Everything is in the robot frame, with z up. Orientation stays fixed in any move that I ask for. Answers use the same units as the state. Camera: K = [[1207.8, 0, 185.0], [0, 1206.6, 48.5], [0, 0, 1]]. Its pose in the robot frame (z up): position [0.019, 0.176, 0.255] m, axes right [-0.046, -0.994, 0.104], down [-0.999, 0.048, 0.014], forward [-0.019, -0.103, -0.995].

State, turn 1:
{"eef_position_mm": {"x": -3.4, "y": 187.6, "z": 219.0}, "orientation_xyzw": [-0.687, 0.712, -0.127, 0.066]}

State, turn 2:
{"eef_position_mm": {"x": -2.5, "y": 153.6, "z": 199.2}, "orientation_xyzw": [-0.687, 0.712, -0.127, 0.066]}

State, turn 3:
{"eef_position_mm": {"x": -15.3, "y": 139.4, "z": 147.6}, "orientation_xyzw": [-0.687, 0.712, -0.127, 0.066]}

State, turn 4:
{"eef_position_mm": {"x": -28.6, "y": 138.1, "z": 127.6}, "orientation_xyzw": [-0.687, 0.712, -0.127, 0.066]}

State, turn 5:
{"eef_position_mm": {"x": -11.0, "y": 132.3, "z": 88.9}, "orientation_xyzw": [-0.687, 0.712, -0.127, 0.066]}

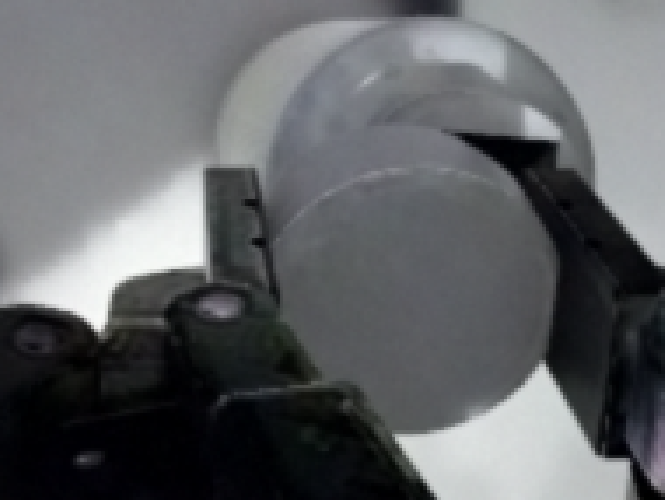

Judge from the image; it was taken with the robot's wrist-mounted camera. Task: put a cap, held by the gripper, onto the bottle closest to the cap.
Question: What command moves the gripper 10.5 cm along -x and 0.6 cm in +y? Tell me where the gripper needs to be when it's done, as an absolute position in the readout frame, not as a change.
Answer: {"x": -116.0, "y": 138.3, "z": 88.9}
